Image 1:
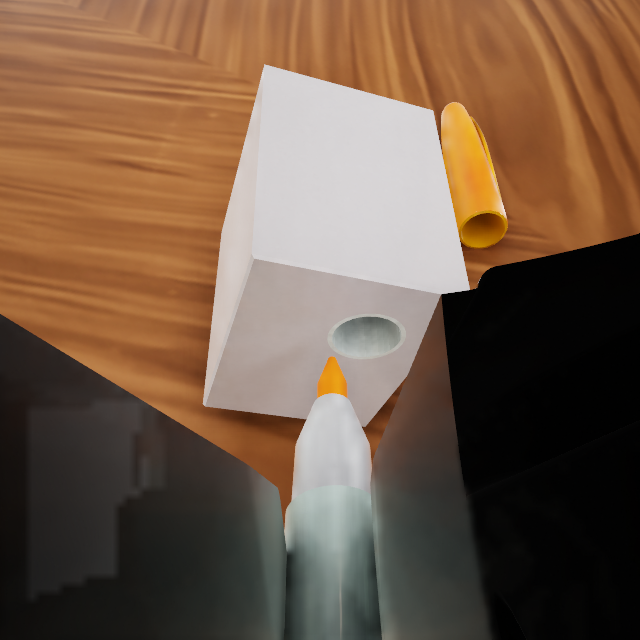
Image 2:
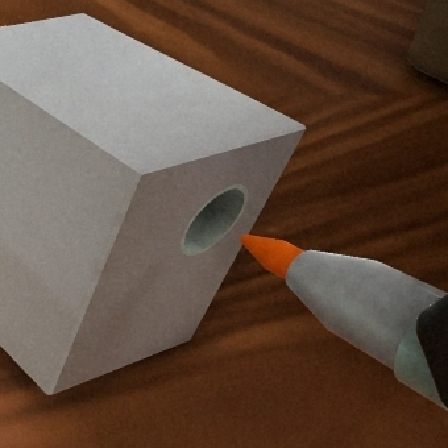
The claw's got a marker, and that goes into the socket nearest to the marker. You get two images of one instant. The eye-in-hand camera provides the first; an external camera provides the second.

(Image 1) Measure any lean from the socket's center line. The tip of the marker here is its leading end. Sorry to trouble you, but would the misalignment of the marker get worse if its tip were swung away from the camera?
Yes
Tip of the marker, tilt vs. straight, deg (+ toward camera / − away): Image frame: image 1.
-10°
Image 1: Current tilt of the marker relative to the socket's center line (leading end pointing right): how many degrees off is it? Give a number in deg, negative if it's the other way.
+1
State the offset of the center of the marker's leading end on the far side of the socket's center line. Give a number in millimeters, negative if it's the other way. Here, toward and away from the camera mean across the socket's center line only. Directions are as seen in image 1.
-8.2
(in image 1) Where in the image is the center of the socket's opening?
(366, 337)
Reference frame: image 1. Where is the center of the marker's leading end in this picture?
(332, 356)
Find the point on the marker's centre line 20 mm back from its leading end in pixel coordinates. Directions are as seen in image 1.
(332, 472)
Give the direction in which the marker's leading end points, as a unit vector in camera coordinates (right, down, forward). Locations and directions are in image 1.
[0.02, -0.70, 0.72]
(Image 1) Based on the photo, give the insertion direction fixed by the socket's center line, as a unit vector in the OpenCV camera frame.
[-0.02, -0.81, 0.59]
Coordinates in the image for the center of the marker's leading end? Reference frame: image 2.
(240, 236)
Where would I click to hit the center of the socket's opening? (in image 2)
(214, 221)
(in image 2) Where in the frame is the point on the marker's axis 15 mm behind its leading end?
(341, 289)
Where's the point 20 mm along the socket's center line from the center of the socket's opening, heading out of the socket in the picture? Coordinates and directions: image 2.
(331, 298)
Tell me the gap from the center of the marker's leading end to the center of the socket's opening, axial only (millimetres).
8.8
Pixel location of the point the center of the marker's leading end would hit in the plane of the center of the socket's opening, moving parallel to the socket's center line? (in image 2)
(191, 203)
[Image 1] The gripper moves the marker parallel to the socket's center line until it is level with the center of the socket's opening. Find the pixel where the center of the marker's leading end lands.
(330, 310)
